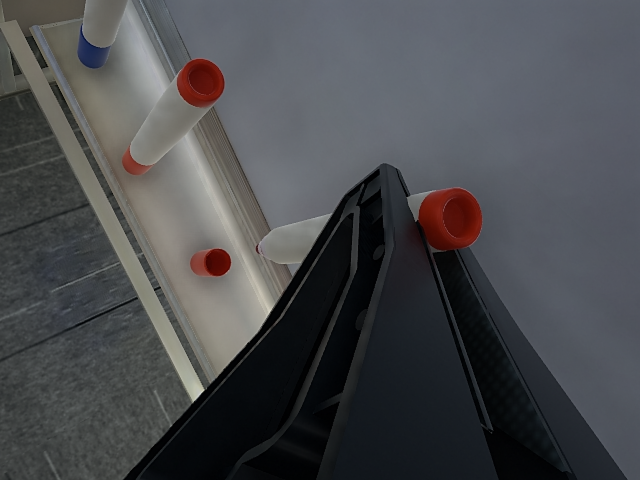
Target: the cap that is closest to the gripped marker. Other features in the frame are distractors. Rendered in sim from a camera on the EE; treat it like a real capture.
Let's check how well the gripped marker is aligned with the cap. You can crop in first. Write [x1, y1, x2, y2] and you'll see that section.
[170, 200, 320, 350]
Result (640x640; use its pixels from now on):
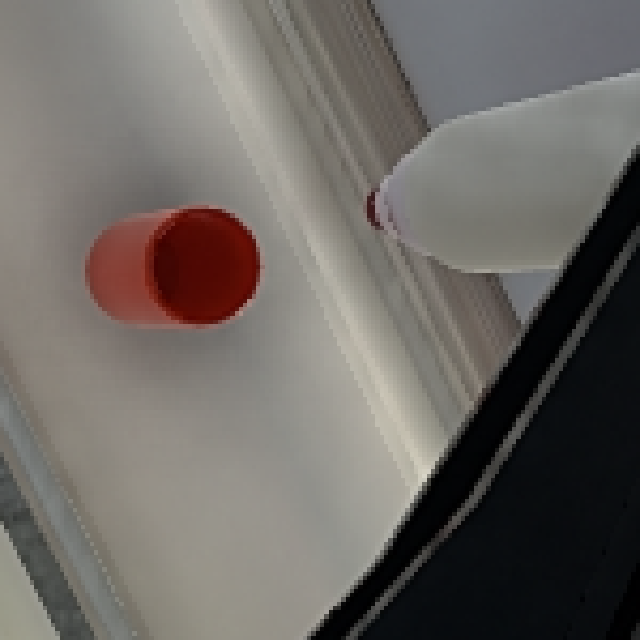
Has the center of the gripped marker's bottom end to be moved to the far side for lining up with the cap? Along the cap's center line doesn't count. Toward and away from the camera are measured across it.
no
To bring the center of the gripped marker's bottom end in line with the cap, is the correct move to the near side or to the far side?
near side
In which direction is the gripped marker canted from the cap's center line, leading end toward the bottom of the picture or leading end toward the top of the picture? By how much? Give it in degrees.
1° down
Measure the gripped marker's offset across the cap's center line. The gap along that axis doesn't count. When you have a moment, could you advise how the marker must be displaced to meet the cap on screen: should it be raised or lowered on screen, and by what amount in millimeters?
Lowered, 3.4 mm
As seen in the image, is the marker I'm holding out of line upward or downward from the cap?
upward
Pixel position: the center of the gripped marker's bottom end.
(375, 210)
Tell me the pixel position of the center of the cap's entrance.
(203, 266)
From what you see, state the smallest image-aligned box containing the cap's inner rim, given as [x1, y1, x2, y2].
[153, 215, 253, 316]
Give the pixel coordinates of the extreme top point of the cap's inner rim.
(199, 215)
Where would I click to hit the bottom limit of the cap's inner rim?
(207, 317)
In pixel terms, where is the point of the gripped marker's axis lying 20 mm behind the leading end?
(474, 194)
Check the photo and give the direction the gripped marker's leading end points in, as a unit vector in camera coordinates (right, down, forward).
[-0.45, 0.07, 0.89]
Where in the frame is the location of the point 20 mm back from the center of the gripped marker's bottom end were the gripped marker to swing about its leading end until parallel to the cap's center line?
(475, 199)
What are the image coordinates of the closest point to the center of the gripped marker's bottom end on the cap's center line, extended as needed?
(314, 260)
